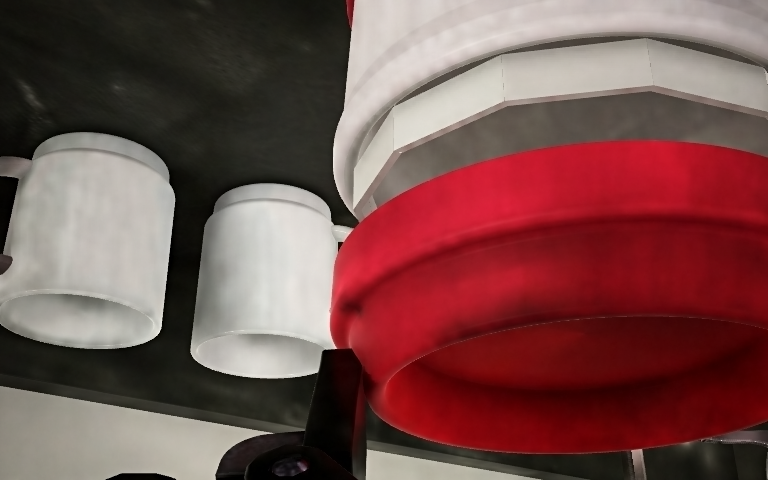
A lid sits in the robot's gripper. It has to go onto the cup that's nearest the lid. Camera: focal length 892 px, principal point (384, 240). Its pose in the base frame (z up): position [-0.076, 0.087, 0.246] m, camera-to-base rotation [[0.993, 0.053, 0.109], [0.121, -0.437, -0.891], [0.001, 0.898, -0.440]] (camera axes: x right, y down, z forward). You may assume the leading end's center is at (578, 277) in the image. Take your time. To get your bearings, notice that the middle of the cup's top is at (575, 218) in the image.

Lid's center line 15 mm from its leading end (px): (587, 354)
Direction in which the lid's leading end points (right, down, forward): [0.00, -0.89, 0.46]
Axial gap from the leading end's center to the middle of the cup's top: 9.7 mm
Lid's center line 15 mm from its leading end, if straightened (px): (586, 354)
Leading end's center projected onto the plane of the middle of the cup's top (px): (573, 230)
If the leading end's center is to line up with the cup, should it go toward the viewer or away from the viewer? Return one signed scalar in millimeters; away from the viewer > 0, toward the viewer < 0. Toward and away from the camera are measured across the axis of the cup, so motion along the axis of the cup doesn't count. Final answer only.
-4.9
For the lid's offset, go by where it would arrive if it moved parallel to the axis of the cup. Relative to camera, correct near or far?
Near
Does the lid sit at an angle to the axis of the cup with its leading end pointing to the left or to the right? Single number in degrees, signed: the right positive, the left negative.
0
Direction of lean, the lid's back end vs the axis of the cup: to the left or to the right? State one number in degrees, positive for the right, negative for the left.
0
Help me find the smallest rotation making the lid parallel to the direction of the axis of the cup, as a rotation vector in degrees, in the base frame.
[1, 0, 0]
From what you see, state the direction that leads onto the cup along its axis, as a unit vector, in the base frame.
[0.00, 0.00, -1.00]
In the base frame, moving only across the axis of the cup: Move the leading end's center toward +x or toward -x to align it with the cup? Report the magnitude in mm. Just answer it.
1.1 mm -x
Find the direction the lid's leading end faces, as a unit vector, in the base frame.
[0.00, -0.03, -1.00]
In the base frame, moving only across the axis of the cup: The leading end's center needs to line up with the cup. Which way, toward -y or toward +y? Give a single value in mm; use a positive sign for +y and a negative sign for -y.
4.8
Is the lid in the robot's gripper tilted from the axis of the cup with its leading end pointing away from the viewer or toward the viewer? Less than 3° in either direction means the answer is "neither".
neither
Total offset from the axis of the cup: 4.9 mm
